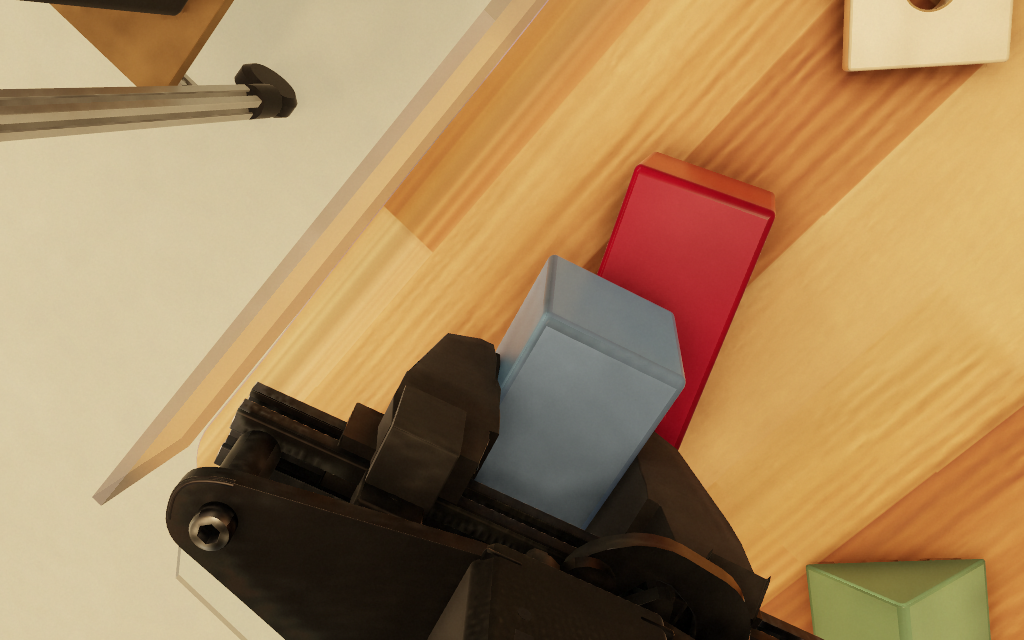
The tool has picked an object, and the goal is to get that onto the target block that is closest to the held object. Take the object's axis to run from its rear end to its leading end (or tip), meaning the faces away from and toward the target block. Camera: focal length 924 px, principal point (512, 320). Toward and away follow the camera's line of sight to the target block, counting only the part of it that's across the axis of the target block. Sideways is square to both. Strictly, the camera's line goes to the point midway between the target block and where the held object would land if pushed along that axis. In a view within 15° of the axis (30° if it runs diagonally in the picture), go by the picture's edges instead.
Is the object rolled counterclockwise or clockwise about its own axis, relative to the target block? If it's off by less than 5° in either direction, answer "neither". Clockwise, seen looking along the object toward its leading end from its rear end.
Clockwise
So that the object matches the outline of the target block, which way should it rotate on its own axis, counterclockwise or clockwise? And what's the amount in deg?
11° counterclockwise
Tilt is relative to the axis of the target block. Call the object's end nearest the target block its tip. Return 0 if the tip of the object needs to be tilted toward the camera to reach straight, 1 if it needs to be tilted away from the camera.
1
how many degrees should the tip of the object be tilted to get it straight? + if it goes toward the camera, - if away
-6°
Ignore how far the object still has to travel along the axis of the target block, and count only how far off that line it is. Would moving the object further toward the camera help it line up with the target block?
Yes
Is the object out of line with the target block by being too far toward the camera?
No
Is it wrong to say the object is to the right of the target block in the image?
Yes
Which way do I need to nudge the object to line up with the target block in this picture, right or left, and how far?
Right, 12.2 mm
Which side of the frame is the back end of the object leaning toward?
Right
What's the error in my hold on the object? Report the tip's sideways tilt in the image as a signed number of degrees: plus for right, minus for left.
-14°
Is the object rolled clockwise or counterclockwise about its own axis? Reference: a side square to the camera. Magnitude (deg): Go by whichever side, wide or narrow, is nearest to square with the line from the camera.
22° clockwise
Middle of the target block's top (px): (652, 326)
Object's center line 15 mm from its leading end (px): (539, 437)
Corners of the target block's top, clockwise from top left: (634, 162), (779, 213), (669, 477), (541, 425)
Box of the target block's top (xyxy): [541, 162, 779, 477]
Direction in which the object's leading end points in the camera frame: [0.09, -0.45, 0.89]
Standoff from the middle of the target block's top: 8.8 mm
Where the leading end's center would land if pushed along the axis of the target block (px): (553, 383)
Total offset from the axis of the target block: 25.1 mm
